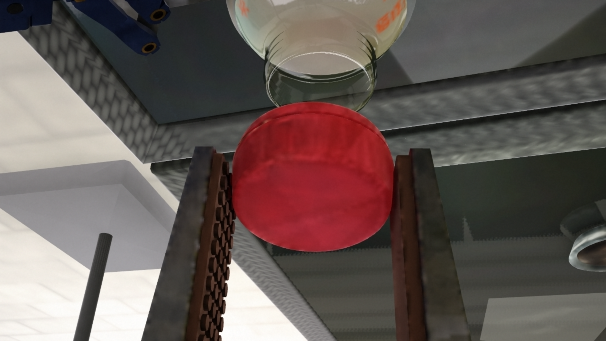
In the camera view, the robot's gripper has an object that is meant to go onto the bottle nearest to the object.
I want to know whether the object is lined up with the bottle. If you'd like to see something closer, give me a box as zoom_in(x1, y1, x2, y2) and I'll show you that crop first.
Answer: zoom_in(190, 20, 470, 300)
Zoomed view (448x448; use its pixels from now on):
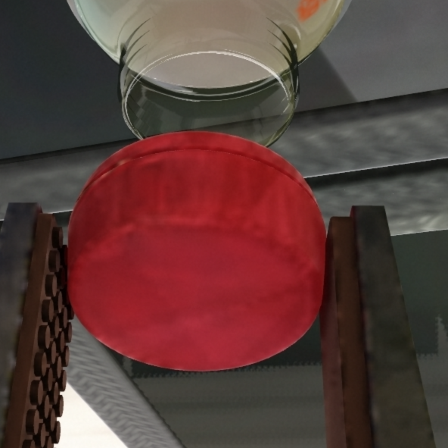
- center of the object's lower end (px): (197, 215)
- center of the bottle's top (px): (208, 110)
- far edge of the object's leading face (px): (197, 288)
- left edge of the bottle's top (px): (121, 110)
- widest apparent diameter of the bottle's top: 172 px
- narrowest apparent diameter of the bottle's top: 114 px
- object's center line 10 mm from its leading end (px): (195, 263)
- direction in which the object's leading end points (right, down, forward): [0.04, -0.75, 0.66]
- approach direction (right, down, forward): [0.02, -0.84, 0.53]
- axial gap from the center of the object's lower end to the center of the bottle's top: 21.5 mm
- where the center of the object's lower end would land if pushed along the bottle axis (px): (198, 111)
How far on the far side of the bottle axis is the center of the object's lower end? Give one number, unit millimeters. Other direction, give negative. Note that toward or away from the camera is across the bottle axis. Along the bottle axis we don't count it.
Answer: +0.2
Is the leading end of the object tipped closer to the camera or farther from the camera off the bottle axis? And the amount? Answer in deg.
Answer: 9° farther
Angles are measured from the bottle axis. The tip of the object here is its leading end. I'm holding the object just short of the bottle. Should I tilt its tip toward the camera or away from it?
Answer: Toward the camera.
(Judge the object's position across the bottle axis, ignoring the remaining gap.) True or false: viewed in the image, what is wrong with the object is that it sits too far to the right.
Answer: False
